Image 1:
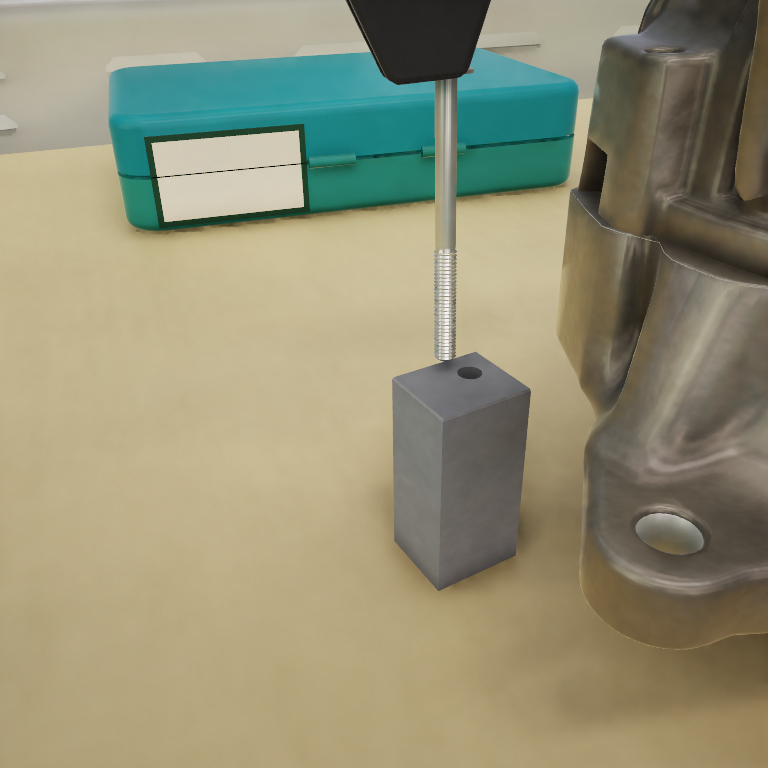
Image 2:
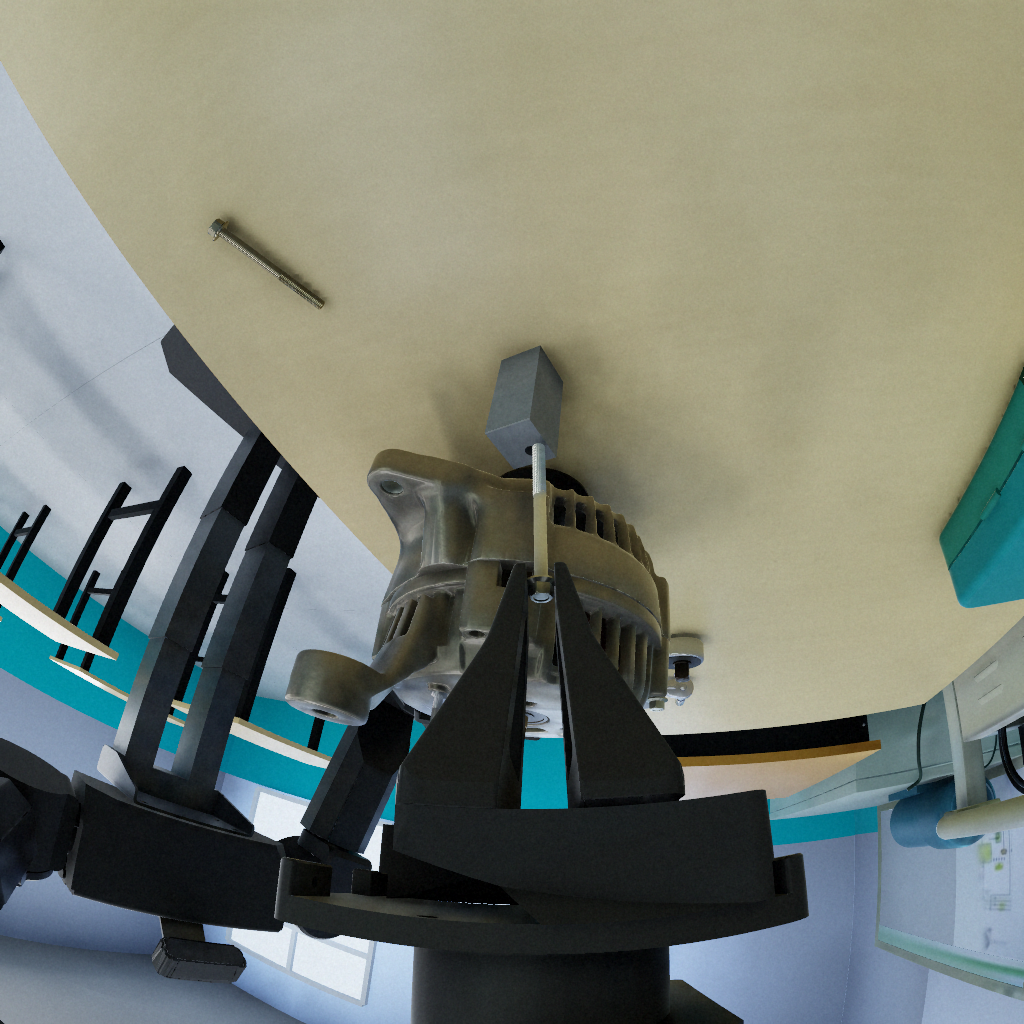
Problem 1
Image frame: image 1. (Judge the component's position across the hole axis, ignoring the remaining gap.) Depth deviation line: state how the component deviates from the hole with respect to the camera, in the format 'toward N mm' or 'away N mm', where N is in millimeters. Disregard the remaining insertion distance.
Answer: away 2.0 mm
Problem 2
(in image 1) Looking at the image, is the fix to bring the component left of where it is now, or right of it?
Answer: The fix is to bring it right.
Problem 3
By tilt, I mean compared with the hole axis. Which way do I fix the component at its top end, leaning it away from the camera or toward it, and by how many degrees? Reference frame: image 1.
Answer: Toward the camera, 6°
